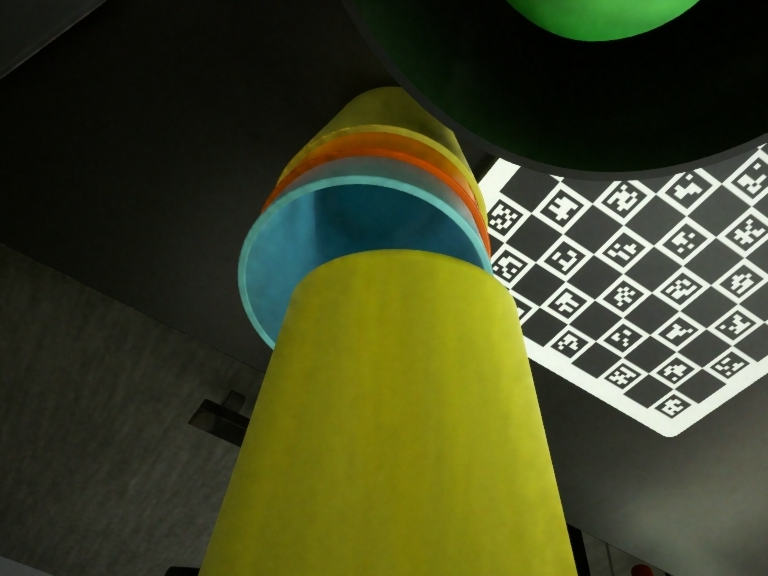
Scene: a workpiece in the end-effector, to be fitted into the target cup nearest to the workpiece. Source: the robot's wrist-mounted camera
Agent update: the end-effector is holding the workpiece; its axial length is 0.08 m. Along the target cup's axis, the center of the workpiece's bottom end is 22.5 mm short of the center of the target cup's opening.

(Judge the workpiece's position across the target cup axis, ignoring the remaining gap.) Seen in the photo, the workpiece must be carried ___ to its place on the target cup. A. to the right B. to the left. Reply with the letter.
B

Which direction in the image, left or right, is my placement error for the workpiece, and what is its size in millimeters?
Right, 11.2 mm

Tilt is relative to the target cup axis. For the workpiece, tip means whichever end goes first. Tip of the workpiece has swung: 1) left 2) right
1

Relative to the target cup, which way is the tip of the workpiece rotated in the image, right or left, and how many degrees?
Left, 3 degrees

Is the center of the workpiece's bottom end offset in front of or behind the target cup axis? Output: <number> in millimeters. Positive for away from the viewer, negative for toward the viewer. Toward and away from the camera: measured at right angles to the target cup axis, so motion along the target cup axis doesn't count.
-12.6

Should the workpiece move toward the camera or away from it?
away

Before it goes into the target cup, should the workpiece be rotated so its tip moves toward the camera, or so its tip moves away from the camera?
It should be rotated so its tip moves away from the camera.

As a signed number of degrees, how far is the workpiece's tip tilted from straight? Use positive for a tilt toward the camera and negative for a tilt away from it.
+22°
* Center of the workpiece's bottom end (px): (402, 312)
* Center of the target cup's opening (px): (364, 295)
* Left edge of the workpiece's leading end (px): (292, 302)
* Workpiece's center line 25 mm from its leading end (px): (398, 402)
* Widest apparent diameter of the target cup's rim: 242 px
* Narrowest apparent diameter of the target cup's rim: 197 px
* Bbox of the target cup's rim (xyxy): [246, 184, 485, 383]
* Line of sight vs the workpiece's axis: 59°
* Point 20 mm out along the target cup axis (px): (357, 337)
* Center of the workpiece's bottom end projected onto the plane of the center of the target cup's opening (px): (406, 265)
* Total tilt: 22°
